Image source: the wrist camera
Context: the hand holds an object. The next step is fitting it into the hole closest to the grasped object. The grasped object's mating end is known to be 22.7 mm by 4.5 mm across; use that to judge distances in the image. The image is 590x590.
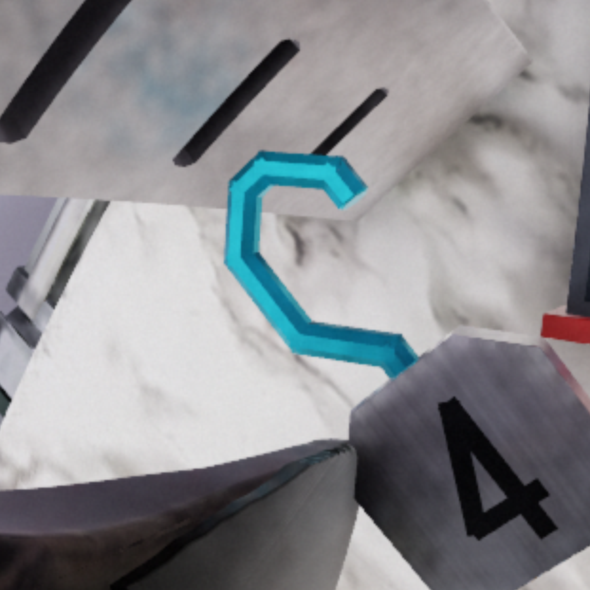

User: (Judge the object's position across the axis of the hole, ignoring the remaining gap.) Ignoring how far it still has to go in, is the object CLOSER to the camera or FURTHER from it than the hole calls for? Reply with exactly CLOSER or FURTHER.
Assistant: FURTHER
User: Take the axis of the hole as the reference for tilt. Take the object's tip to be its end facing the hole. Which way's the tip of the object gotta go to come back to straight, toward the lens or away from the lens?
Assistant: Away
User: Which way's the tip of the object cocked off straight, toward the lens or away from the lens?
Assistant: Toward
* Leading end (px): (246, 165)
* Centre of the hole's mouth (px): (235, 104)
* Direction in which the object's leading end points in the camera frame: [-0.62, -0.79, -0.05]
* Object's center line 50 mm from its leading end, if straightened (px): (475, 458)
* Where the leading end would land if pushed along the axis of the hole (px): (227, 140)
